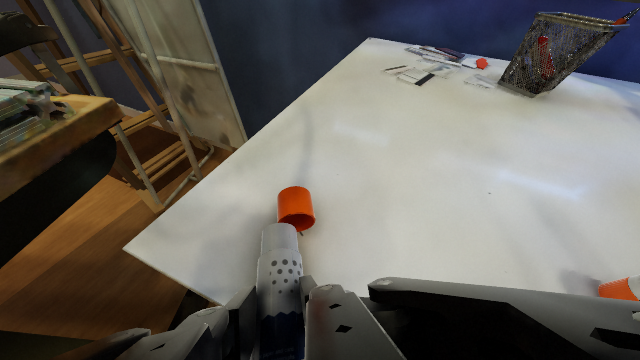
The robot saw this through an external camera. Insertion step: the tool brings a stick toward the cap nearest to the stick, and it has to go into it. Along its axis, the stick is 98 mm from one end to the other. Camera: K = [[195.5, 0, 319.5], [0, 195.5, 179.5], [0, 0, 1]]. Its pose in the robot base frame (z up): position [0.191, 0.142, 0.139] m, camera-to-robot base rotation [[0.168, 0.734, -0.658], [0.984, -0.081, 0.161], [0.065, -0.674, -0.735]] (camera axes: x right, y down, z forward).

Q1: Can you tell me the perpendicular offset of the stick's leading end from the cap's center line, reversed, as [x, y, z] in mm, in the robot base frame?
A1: [0.0, 12.6, 2.2]
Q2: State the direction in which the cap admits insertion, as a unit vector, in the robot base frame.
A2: [-1.00, 0.00, 0.00]
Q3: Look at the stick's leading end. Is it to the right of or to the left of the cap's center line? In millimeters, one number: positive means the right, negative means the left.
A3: -13
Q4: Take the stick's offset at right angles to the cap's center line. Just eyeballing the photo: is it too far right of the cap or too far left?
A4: It's too far left.
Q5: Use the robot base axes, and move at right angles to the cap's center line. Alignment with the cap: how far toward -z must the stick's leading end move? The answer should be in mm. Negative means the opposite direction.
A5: -2
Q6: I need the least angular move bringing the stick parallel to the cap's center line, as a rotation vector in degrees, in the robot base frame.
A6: [0, 6, 0]
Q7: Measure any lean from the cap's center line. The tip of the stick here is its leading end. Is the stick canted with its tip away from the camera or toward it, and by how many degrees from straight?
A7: Tip away from the camera, 6°
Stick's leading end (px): [279, 232]
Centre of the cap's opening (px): [296, 223]
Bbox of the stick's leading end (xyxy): [262, 222, 296, 242]
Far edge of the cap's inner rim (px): [296, 231]
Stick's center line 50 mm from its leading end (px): [281, 317]
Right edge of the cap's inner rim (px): [314, 221]
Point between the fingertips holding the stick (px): [280, 302]
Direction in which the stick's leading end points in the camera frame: [-0.17, -0.66, 0.73]
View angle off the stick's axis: 56 degrees
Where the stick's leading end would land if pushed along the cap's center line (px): [279, 226]
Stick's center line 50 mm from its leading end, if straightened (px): [282, 319]
